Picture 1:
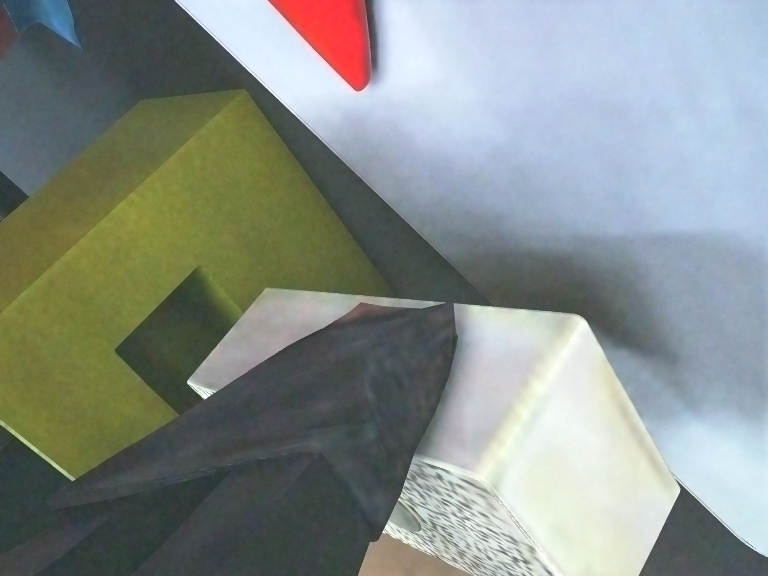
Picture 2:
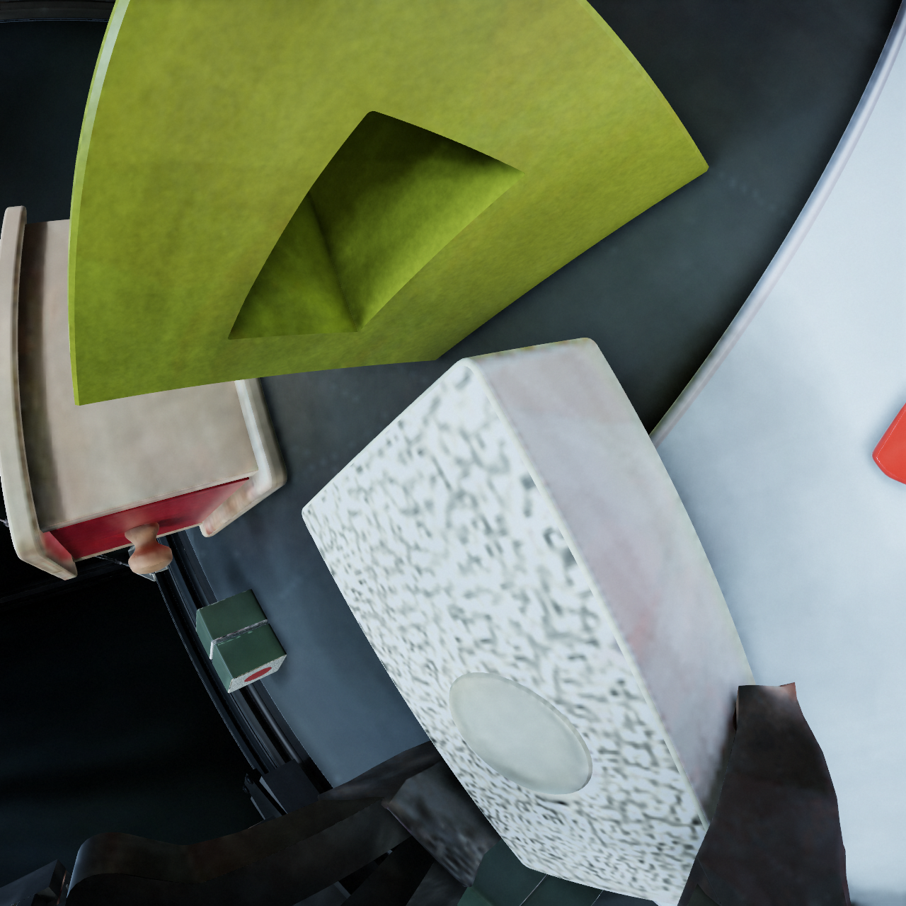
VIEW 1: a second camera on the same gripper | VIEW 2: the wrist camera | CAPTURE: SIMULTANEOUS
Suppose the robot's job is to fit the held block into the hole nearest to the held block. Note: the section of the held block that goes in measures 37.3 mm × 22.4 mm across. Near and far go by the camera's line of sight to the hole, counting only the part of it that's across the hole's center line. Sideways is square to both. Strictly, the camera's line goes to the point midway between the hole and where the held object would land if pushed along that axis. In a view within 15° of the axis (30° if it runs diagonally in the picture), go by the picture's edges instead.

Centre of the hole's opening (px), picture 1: (218, 369)
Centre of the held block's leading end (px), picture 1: (290, 396)
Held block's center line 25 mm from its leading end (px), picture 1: (368, 418)
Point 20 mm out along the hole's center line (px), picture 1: (265, 394)
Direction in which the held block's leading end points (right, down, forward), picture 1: [-0.60, -0.03, 0.80]
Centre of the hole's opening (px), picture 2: (359, 254)
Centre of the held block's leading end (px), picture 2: (430, 428)
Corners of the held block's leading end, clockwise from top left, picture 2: (297, 511), (466, 350), (590, 331), (414, 463)
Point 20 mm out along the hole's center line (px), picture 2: (417, 397)
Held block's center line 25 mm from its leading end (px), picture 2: (534, 614)
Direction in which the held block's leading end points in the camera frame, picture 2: [-0.48, -0.87, 0.11]
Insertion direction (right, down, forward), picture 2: [-0.38, -0.92, 0.10]
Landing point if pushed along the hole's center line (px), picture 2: (365, 267)
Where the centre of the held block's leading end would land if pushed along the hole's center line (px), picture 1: (233, 368)

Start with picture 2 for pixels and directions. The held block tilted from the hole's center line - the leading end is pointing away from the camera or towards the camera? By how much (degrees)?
0.4° away

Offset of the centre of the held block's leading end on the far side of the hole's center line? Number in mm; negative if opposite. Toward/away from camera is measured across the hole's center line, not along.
4

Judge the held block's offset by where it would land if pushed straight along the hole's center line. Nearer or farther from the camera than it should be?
farther

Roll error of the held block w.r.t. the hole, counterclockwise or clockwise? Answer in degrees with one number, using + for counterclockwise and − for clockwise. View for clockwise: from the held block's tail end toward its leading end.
1.1

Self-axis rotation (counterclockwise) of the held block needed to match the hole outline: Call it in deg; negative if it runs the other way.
-1.1

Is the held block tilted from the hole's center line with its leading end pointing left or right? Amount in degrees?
6.9° left

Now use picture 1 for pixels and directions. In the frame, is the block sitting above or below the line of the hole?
Above

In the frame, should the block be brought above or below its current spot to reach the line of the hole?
Below
